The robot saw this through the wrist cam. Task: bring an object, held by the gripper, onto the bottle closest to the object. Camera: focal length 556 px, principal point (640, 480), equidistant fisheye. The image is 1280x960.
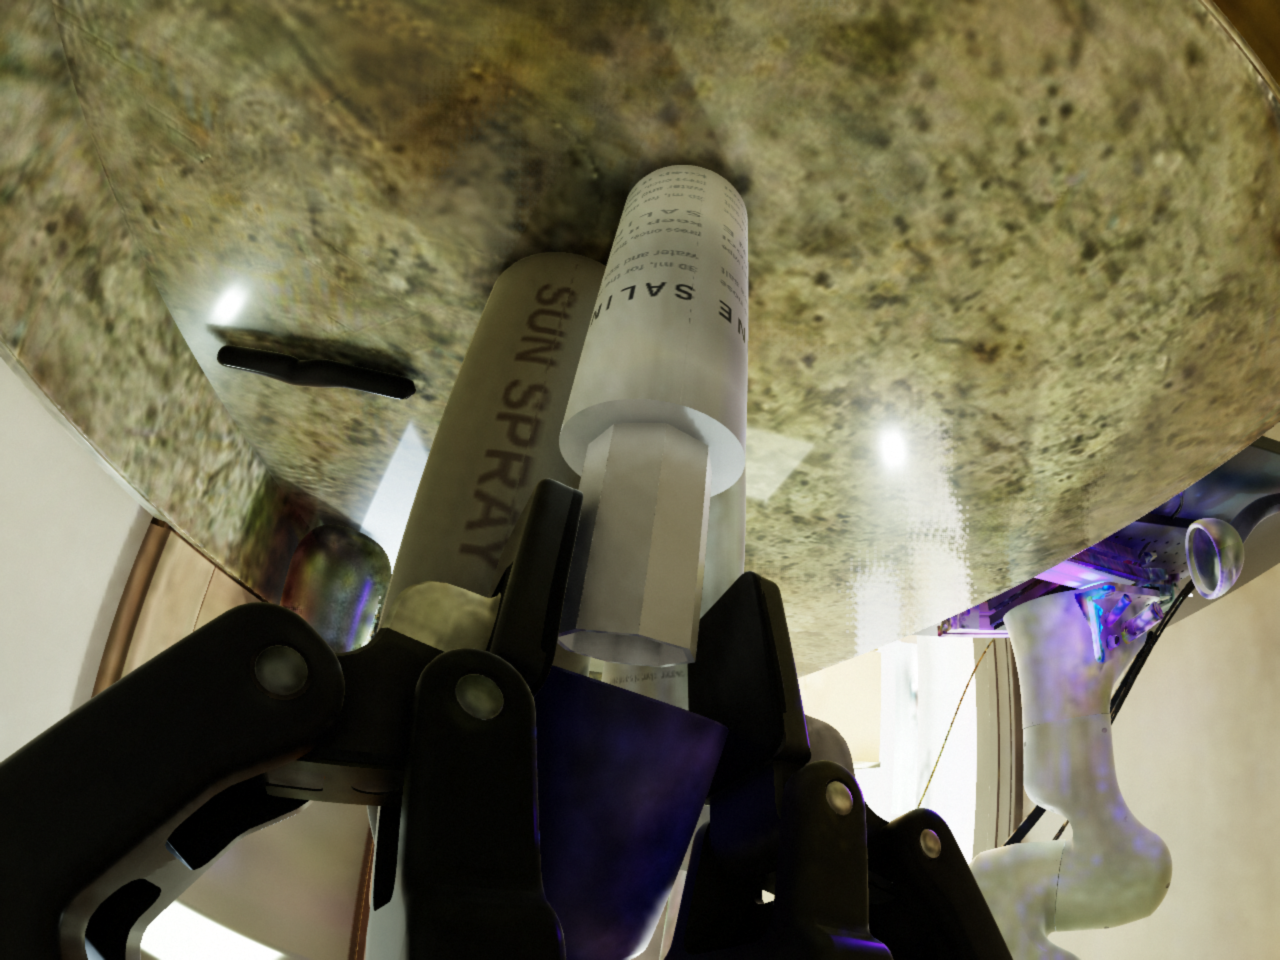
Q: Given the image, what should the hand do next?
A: Tilt the object's back end 11° right and 4° closer to the camera, pivoting on its leading end. Then slide it straight on.
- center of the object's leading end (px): (619, 695)
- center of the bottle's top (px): (622, 650)
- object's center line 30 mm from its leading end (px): (556, 870)
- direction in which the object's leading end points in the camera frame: [0.31, -0.85, 0.42]
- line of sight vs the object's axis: 87°
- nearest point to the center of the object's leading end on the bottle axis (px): (616, 695)
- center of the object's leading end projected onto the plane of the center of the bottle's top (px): (625, 650)
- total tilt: 11°
